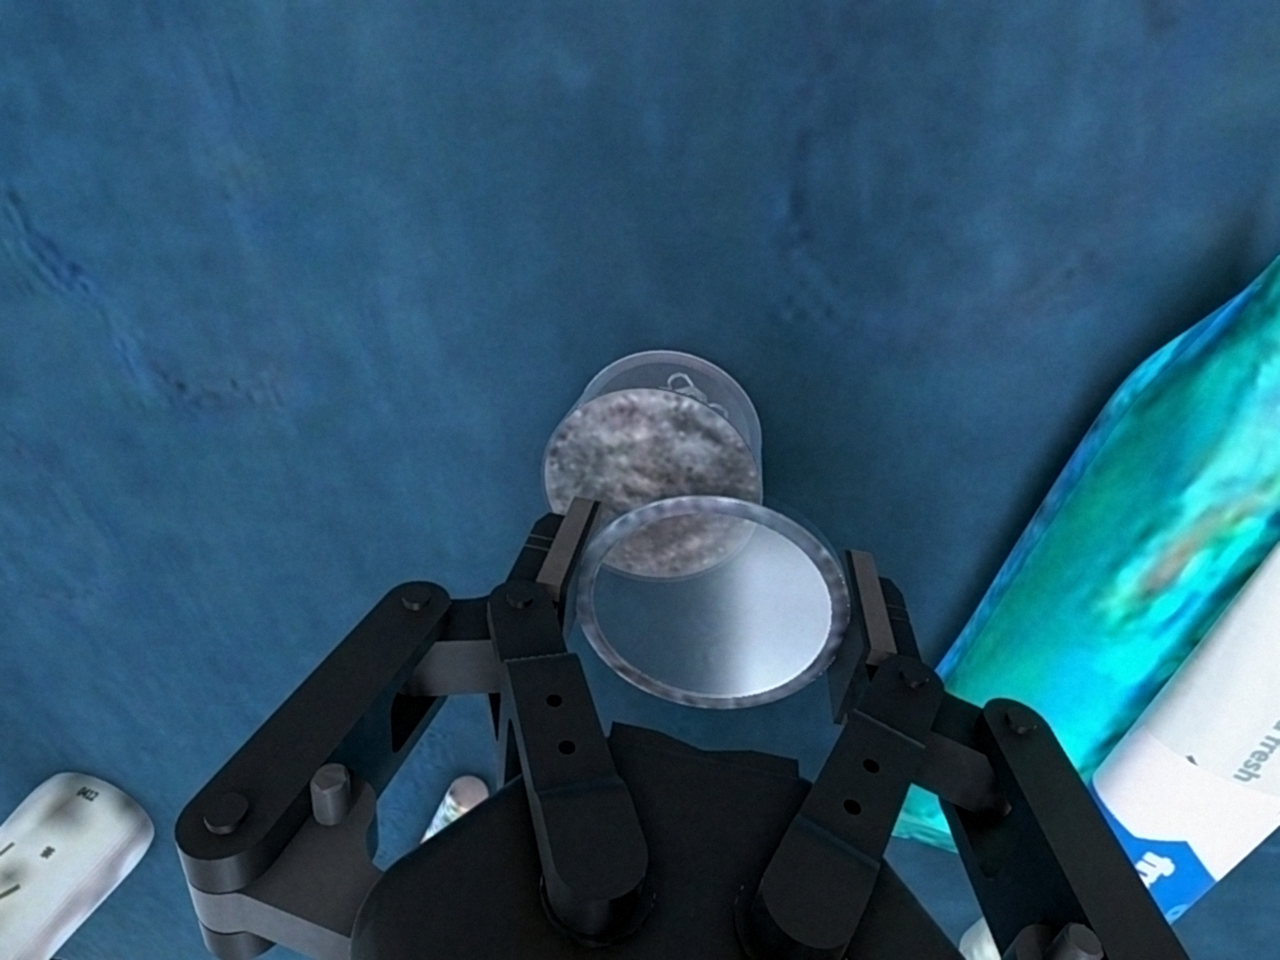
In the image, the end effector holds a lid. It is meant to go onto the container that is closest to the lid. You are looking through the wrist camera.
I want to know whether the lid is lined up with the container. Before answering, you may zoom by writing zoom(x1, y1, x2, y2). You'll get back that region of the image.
zoom(290, 320, 930, 960)
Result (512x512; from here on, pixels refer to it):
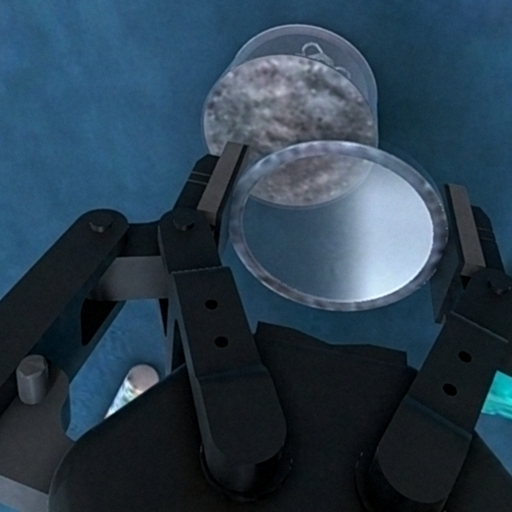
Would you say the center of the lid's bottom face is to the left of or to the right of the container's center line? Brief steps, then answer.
Leading end at [336, 220], container at [288, 135]
Gap along the axis ≈ 30.2 mm
Pushed straight on, it lands at [344, 162]
Its miss has a component of 61.3 px right
Scale that way ≈ 3.06 px/mm
Offset = 61.3 / 3.06 = 20.0 mm
Final answer: Right
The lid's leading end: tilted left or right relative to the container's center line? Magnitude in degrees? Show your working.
Leading end at [336, 220]
10 mm back along its center line: [333, 244]
If it were straight, that would be at [332, 243]
The difference has a component of 1.0 px right
At about 3.71 px/mm, that's 1.0 / 3.71 = 0.3 mm
Its rear end leans asin(0.3 / 10) = 2° that way, so its leading end points left
Final answer: Left, 2 degrees
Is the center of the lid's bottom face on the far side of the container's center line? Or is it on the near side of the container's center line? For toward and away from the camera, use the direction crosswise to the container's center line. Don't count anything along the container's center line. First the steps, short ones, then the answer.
Leading end at [336, 220], container at [288, 135]
Gap along the axis ≈ 30.2 mm
Pushed straight on, it lands at [344, 162]
Its miss has a component of 13.2 px to the far side
Scale that way ≈ 2.57 px/mm
Offset = 13.2 / 2.57 = 5.1 mm
Final answer: Far side
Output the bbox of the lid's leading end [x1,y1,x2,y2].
[233, 130, 444, 295]
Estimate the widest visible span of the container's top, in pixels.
180 px
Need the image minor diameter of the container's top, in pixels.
151 px
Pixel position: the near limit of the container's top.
[304, 54]
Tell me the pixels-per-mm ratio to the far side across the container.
2.6
